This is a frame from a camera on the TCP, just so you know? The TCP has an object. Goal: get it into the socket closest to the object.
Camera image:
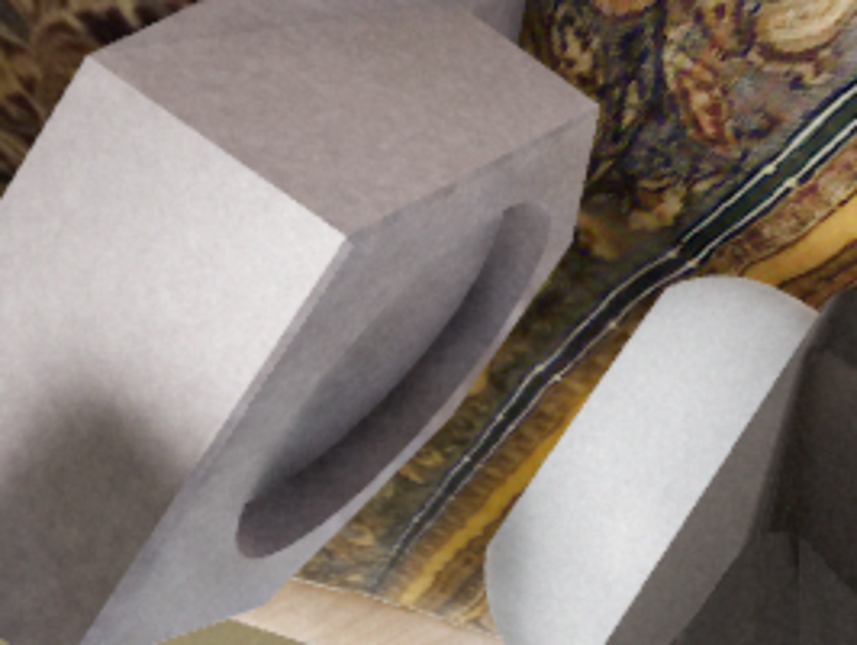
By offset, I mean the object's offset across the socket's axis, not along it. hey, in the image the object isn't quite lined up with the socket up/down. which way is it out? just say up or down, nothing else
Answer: up
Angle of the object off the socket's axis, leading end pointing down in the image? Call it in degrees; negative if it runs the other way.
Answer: 1
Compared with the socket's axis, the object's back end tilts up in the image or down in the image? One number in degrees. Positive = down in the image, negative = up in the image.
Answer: -1
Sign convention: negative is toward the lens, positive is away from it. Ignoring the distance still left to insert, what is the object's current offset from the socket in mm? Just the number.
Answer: -5
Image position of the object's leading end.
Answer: (582, 409)
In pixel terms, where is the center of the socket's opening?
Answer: (424, 369)
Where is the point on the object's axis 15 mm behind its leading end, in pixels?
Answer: (660, 462)
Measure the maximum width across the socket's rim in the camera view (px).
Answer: 462
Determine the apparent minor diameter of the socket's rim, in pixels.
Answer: 110
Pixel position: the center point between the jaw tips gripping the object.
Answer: (746, 447)
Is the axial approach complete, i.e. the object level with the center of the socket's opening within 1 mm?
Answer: no
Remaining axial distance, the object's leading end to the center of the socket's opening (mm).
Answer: 24 mm
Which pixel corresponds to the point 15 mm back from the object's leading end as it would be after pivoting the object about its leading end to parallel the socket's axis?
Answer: (659, 463)
